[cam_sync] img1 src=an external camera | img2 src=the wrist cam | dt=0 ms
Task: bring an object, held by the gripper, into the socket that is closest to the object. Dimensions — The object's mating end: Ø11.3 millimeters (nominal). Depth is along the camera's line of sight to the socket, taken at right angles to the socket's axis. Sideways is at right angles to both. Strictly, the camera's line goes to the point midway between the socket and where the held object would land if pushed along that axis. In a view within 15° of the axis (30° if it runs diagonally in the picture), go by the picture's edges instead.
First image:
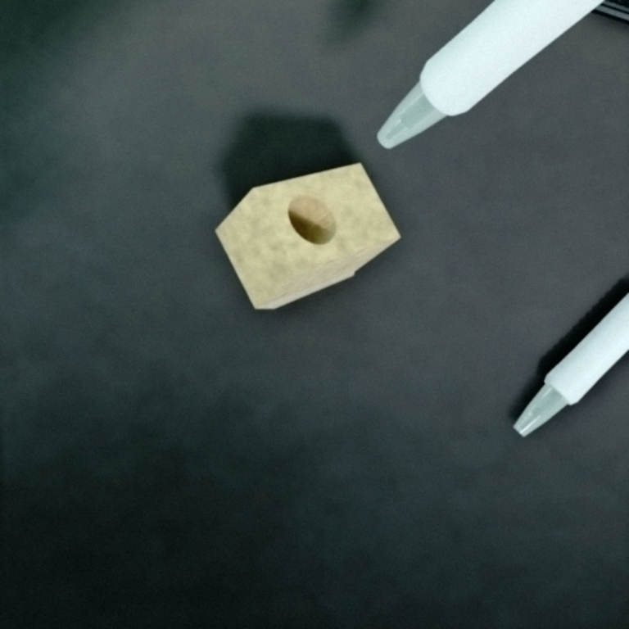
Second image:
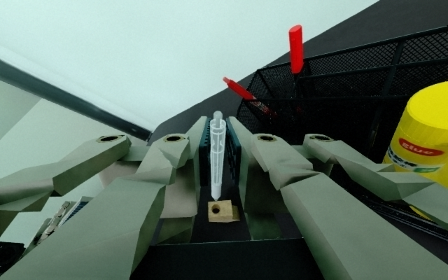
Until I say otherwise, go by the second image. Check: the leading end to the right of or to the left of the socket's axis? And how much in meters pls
right, 0.0007 m

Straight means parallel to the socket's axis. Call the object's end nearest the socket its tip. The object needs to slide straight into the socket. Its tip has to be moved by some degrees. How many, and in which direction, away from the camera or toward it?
2 degrees, toward the camera.
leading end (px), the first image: (385, 139)
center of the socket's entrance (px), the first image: (312, 219)
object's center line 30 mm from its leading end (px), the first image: (491, 48)
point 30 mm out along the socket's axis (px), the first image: (387, 151)
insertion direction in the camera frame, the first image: [-0.52, 0.37, 0.77]
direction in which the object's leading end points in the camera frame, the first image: [-0.55, 0.35, 0.76]
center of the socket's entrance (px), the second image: (215, 208)
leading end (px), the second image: (216, 199)
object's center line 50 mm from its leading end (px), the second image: (216, 183)
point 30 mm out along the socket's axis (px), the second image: (215, 201)
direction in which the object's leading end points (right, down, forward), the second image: [-0.05, 0.69, 0.72]
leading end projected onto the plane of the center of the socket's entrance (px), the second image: (216, 207)
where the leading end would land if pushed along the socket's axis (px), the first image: (310, 210)

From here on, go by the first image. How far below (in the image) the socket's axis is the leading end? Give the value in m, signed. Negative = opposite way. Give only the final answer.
-0.0020
